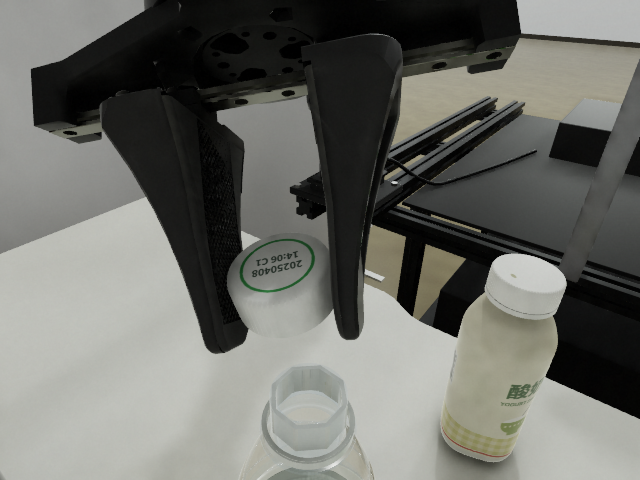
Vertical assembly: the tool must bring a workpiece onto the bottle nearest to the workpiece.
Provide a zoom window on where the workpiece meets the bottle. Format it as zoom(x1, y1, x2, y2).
zoom(150, 210, 410, 470)
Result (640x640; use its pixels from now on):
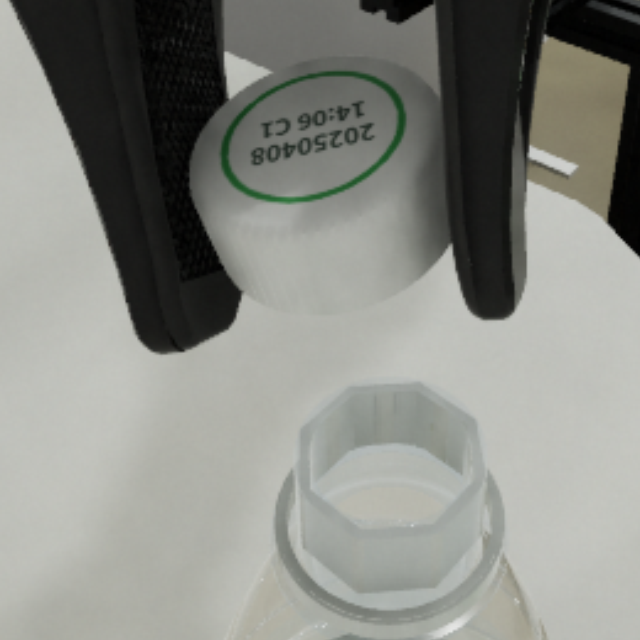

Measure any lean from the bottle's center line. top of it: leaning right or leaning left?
left

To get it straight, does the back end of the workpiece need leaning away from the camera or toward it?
Away from the camera

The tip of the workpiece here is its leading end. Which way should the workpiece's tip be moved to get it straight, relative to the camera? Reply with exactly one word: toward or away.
toward

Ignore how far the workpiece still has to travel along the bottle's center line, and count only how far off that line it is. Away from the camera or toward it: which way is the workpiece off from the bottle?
away

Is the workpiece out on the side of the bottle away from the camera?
Yes

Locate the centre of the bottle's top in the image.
[390, 450]

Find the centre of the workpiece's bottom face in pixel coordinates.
[342, 215]

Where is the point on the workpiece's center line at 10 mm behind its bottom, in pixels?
[321, 158]

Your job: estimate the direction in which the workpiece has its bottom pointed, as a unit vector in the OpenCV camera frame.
[0.20, 0.76, 0.62]

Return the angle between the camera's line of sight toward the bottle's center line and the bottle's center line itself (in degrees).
38.4°

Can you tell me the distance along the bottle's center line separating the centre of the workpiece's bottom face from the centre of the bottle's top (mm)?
29.5 mm

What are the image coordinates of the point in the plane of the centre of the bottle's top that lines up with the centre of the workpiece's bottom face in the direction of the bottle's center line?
[345, 380]
